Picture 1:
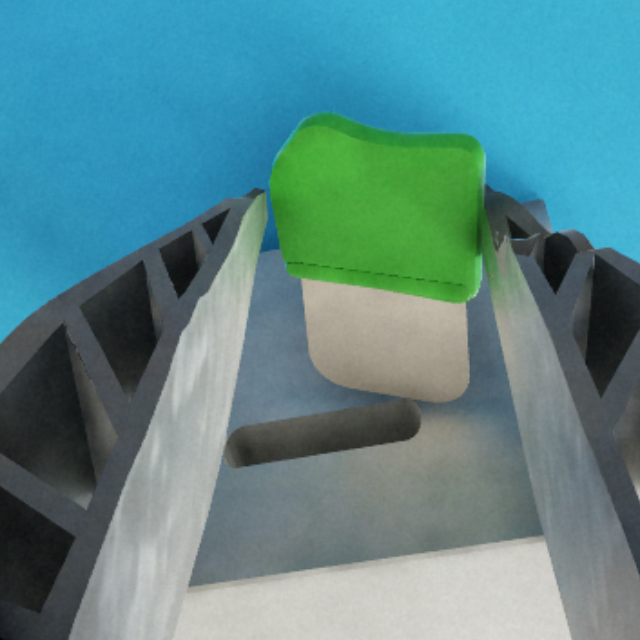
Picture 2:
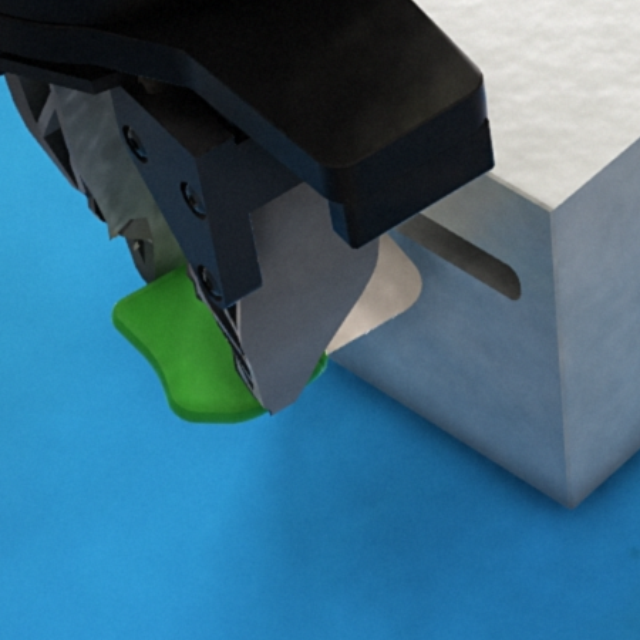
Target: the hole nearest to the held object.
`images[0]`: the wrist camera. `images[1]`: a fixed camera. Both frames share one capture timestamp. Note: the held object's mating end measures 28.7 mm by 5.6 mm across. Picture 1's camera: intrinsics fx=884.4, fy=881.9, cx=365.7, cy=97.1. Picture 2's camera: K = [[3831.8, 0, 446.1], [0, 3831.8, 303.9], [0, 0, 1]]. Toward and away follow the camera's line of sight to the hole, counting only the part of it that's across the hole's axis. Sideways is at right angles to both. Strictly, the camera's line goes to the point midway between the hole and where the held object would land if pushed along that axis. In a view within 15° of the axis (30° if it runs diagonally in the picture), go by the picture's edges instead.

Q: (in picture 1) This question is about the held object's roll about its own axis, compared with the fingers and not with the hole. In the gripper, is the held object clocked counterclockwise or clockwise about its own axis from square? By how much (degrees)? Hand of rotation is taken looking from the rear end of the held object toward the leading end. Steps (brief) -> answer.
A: Across its leading end, its midline runs from [326, 383] to [454, 405]
Square in the fingers, that would run from [323, 397] to [455, 391]
So it's rolled about 16° clockwise
So: clockwise, 16°

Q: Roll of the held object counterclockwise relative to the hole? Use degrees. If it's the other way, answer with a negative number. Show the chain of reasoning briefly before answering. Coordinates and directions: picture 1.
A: Across its leading end, its midline runs from [326, 383] to [454, 405]
Matched to the hole, that would run from [323, 397] to [455, 391]
So it's rolled about 16° clockwise
So: -16

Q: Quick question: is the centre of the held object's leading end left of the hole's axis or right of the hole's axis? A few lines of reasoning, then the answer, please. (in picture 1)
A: Leading end at [389, 394], hole at [321, 433]
Gap along the axis ≈ 2.3 mm
Pushed straight in, it lands at [392, 404]
Its miss has a component of 76.7 px right
Scale that way ≈ 6.57 px/mm
Offset = 76.7 / 6.57 = 11.7 mm
So: right

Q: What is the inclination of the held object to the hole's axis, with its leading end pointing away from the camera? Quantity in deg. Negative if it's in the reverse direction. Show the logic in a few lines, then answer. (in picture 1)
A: If it were straight, the held object would be seen about 45° from end-on
It's seen about 43° from end-on
Its rear end leans 45 - 43 = 2° toward the camera, so its leading end points away from the camera
So: 2

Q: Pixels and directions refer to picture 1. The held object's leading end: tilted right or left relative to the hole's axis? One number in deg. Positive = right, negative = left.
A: -9

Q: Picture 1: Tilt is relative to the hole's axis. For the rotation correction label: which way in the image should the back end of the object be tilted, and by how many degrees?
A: Left, 9°
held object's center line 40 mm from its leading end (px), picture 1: [372, 176]
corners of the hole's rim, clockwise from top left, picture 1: [228, 428], [419, 396], [422, 438], [220, 470]
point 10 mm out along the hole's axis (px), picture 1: [303, 386]
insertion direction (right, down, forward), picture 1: [0.24, 0.86, 0.46]
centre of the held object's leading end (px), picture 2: [391, 237]
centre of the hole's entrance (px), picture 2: [449, 246]
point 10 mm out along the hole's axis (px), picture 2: [408, 280]
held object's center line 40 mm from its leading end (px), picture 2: [194, 355]
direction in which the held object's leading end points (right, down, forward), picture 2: [0.79, -0.48, 0.39]
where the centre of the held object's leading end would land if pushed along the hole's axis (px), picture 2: [400, 230]

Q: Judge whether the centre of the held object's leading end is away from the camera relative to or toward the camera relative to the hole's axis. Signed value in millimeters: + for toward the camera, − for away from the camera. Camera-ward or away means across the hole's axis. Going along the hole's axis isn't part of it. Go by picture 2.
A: -9.2

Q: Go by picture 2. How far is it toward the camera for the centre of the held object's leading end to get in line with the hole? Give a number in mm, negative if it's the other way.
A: 9.2
